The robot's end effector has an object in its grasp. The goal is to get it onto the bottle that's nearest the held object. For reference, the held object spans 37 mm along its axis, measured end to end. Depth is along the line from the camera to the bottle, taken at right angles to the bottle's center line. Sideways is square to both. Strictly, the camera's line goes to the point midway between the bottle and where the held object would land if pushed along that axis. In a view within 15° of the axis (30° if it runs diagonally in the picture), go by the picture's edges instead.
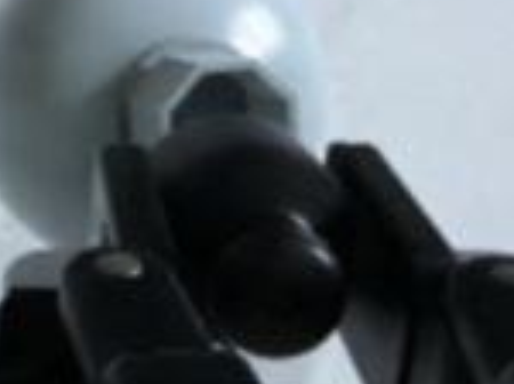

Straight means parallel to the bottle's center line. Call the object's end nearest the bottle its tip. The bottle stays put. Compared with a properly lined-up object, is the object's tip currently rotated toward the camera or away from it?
The tip is rotated 7° away from the camera.
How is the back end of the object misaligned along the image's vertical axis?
Tilted down
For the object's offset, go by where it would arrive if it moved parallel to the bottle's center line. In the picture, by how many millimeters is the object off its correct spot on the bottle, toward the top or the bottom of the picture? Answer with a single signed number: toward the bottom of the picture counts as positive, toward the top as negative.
+9.9 mm
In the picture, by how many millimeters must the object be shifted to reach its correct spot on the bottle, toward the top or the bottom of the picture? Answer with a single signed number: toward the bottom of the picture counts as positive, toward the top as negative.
-9.9 mm
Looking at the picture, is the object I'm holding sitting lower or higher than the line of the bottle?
lower
